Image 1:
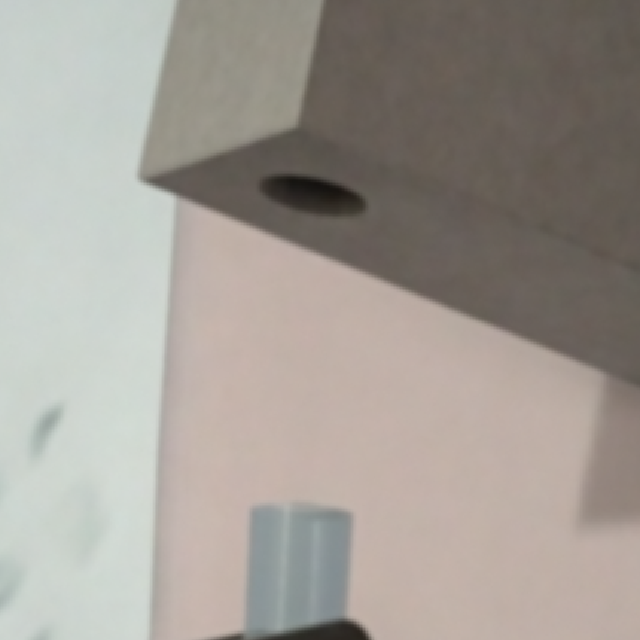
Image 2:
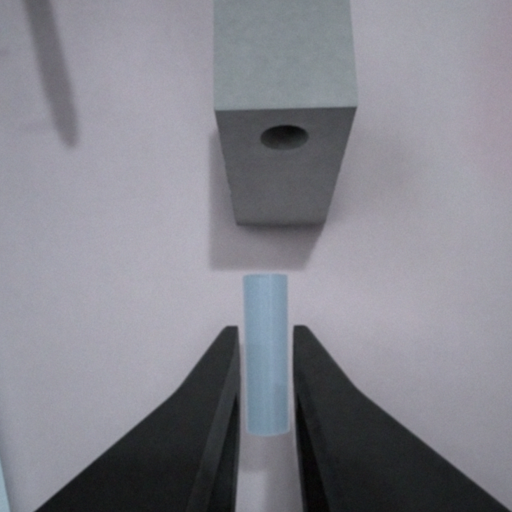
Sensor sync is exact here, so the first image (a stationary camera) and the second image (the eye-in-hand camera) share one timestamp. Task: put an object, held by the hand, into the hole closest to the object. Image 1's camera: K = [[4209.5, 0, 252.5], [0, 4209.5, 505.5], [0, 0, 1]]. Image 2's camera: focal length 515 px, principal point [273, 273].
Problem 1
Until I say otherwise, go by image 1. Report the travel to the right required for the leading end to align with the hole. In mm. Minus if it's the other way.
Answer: -5.1

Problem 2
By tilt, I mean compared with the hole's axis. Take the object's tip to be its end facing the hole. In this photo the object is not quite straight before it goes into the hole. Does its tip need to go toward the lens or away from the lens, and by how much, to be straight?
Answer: Away from the lens, 6°

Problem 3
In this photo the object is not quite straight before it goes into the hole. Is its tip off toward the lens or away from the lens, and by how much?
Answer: Toward the lens, 6°

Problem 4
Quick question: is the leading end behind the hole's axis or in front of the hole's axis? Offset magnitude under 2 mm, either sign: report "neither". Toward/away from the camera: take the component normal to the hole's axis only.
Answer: Behind

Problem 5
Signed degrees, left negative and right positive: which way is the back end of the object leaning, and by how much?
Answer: +9°

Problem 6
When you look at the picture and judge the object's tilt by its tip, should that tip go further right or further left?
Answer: The tip should go further right.

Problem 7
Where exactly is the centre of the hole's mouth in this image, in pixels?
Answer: [312, 195]

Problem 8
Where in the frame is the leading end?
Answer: [302, 506]

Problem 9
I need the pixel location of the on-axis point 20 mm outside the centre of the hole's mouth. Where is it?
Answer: [270, 394]

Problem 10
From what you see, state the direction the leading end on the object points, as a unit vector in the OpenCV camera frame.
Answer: [0.06, -0.99, 0.16]

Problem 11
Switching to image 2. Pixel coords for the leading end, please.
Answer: [264, 273]

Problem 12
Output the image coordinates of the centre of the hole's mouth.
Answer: [284, 138]

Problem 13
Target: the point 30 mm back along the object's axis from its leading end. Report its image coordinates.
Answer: [267, 413]

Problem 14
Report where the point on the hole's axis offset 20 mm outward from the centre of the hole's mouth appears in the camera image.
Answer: [288, 225]

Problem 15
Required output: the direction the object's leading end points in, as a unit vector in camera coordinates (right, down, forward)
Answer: [-0.02, -1.00, 0.09]

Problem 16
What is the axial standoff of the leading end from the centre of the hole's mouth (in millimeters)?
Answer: 27.6 mm

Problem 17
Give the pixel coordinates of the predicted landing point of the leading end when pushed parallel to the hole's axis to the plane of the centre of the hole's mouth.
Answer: [261, 158]

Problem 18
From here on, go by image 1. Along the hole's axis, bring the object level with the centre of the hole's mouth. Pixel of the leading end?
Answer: [358, 236]

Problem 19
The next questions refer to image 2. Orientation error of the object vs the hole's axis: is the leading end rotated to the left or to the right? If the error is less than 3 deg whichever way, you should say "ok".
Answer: ok

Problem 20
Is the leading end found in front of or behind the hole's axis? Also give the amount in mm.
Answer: Behind, 8.8 mm

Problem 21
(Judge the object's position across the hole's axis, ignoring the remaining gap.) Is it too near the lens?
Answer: No
